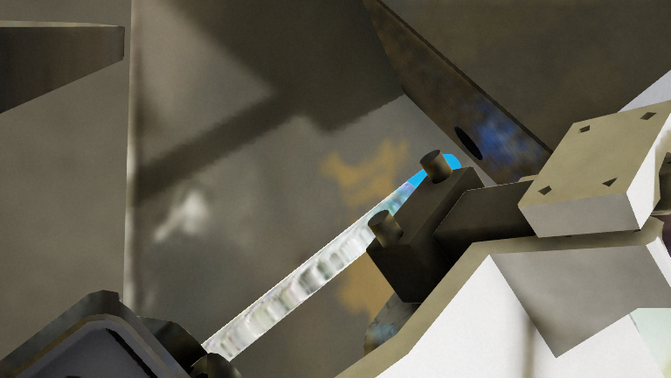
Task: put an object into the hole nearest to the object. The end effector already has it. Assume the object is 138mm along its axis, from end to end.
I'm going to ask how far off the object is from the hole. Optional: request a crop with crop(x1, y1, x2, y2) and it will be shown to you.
crop(350, 70, 510, 230)
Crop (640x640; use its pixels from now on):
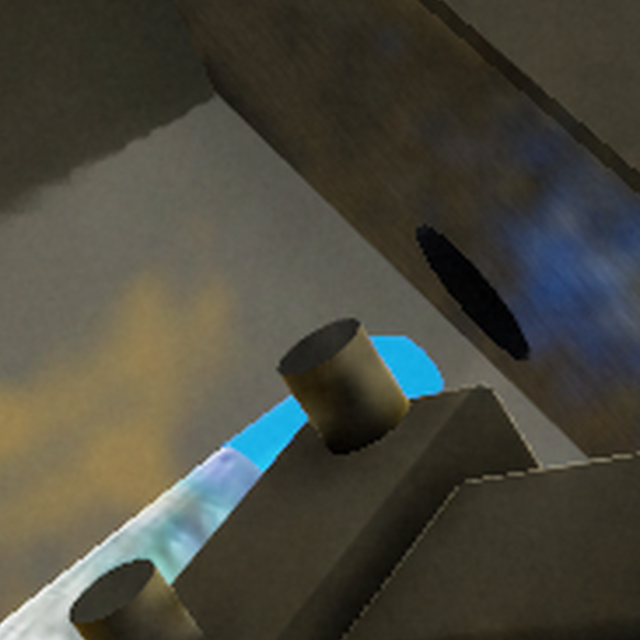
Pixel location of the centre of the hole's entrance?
[472, 292]
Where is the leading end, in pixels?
[419, 363]
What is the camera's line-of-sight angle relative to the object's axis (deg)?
72.0°
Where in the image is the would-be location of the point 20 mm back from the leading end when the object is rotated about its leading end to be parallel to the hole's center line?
[200, 536]
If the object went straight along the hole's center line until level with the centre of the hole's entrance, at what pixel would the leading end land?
[492, 305]
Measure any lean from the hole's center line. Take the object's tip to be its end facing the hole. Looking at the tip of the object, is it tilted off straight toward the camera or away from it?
Away
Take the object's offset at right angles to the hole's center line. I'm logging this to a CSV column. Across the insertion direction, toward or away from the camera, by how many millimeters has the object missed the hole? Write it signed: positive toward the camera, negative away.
3
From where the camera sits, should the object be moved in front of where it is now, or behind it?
behind
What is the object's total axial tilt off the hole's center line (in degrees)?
8.0°
